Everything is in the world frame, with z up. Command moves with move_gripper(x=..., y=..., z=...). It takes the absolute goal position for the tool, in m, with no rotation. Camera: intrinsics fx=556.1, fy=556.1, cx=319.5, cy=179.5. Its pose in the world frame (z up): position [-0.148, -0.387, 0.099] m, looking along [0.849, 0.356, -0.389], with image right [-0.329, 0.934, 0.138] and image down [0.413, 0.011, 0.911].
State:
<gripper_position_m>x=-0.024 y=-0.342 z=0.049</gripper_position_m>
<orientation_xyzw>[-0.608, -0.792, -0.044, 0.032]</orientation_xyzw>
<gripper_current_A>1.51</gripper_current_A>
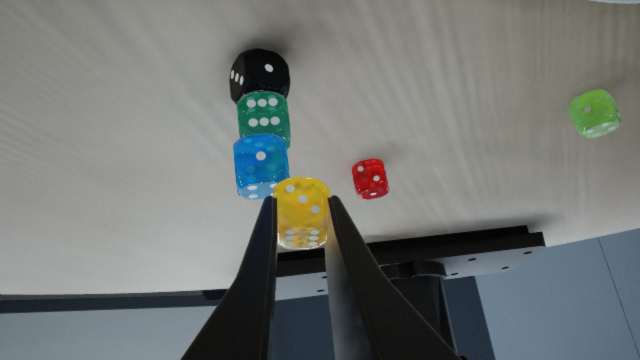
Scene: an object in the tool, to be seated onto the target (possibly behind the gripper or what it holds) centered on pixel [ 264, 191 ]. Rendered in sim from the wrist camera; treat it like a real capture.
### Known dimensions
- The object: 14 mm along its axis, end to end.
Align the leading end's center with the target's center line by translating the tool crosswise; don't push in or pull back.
move_gripper(x=-0.018, y=-0.350, z=0.049)
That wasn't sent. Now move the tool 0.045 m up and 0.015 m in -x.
move_gripper(x=-0.039, y=-0.342, z=0.094)
